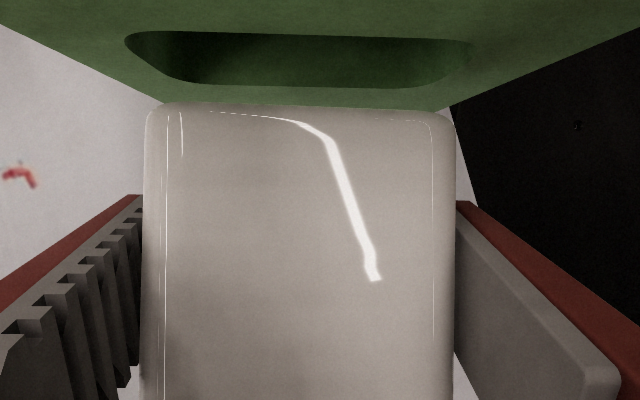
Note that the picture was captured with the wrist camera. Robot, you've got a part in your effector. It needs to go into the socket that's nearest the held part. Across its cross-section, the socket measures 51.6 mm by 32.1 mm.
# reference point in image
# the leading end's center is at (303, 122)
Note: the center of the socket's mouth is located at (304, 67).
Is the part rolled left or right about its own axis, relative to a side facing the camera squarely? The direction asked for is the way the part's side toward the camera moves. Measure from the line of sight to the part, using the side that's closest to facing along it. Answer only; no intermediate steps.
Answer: right
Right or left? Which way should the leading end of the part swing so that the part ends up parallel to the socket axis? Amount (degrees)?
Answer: 1° left
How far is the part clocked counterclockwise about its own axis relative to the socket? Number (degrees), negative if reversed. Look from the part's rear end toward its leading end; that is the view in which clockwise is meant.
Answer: -2
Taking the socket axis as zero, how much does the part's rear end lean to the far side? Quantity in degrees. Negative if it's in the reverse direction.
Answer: -6
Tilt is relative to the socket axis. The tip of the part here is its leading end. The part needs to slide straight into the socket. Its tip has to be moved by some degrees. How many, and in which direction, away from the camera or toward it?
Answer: 6 degrees, toward the camera.
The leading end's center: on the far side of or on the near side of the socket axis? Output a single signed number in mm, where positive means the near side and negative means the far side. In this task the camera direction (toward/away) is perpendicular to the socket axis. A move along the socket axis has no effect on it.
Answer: -1
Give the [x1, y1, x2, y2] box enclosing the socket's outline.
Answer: [127, 30, 477, 88]
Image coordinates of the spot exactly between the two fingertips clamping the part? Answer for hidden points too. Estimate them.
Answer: (301, 247)
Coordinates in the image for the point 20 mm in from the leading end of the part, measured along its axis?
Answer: (301, 238)
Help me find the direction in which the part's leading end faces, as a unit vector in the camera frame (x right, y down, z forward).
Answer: [0.02, -1.00, 0.02]
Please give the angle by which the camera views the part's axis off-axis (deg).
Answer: 78
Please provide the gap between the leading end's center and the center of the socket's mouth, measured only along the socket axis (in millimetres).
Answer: 9
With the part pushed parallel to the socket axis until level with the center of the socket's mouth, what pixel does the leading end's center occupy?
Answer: (303, 68)
